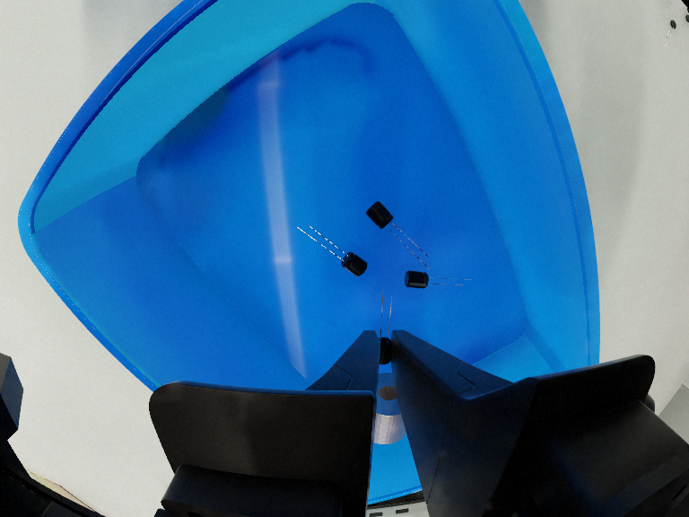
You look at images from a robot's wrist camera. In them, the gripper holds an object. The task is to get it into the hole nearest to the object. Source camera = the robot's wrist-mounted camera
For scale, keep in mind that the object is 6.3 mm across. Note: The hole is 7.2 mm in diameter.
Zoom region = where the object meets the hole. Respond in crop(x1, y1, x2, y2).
crop(290, 280, 460, 450)
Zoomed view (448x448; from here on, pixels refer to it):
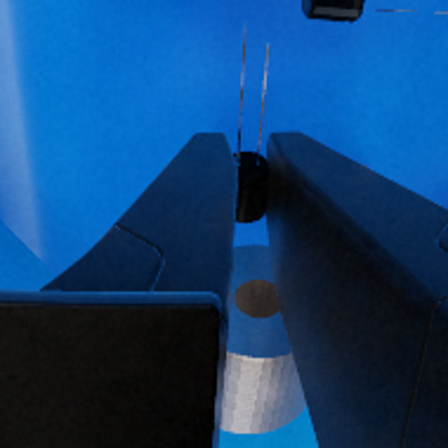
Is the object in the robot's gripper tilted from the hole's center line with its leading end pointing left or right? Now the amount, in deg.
left, 0.1°
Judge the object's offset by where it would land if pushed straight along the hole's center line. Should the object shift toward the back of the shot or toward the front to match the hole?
Toward the front
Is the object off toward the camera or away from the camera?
away from the camera
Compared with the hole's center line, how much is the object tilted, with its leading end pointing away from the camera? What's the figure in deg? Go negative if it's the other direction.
0.0
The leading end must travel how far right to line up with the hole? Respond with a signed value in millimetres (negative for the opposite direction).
3.8
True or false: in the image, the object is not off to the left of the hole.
False
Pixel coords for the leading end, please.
[243, 208]
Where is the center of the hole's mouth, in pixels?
[259, 298]
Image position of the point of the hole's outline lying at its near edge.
[257, 318]
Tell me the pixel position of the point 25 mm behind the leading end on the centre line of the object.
[258, 53]
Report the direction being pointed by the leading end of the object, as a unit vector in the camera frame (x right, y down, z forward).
[0.00, 0.89, 0.46]
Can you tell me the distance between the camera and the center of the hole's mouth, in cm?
12.4 cm
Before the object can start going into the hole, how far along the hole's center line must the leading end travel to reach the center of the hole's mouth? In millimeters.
16.0 mm
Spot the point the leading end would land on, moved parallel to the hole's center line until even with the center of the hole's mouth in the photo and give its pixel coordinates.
[234, 286]
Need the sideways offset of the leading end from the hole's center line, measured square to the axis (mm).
4.2 mm
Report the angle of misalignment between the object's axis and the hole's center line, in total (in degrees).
0.1°
